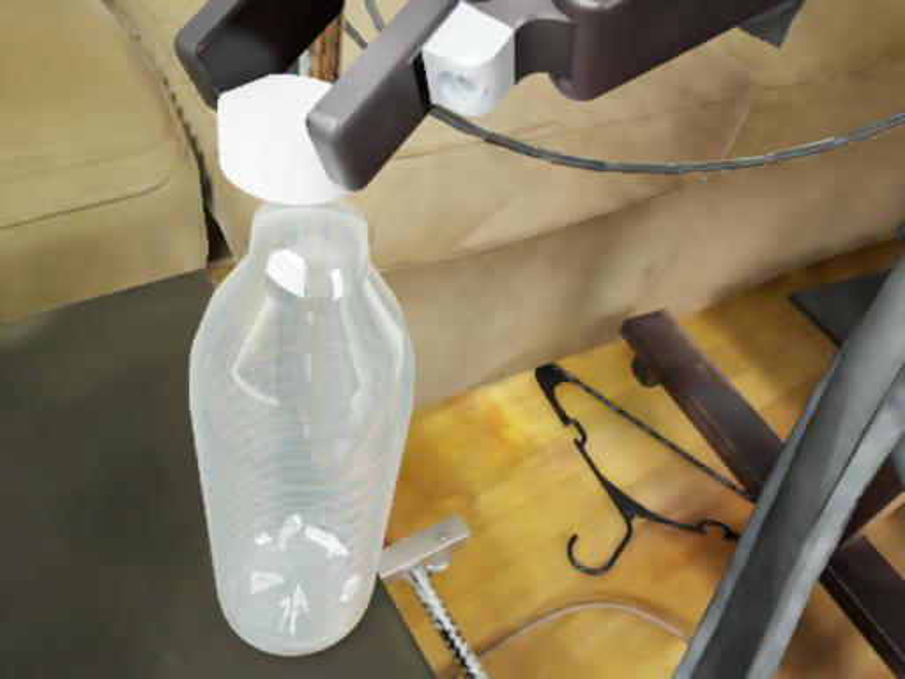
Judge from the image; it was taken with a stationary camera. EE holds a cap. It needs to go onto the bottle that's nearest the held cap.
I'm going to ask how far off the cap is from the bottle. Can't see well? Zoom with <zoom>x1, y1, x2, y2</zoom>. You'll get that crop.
<zoom>170, 40, 440, 310</zoom>
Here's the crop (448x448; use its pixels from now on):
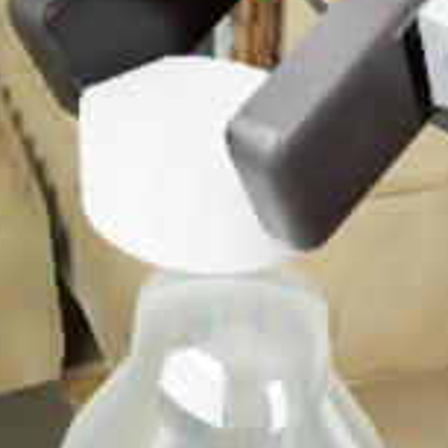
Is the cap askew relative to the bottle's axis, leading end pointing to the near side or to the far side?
Near side
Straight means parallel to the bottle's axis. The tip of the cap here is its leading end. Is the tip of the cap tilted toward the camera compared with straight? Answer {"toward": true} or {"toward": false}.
{"toward": true}
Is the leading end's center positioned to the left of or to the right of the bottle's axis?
Left
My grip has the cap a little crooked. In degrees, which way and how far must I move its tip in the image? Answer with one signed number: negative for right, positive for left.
-2°
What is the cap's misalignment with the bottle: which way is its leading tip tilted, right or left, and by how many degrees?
Left, 2 degrees
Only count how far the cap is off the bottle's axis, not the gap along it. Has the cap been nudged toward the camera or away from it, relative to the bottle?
Away from it
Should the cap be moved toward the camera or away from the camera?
toward the camera
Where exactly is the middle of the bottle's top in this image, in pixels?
[234, 308]
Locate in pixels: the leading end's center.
[203, 203]
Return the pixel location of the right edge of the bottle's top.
[329, 314]
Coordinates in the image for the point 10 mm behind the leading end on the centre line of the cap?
[207, 132]
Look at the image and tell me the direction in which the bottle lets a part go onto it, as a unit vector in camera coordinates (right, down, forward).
[-0.17, 0.66, 0.73]
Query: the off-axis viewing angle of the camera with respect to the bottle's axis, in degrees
50
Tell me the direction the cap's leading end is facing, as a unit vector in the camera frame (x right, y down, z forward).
[-0.20, 0.69, 0.69]
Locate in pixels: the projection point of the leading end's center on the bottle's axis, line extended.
[237, 227]
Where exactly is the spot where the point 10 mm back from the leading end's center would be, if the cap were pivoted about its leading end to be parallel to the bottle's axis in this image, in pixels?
[205, 133]
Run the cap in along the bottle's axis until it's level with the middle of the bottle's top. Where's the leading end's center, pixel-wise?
[202, 284]
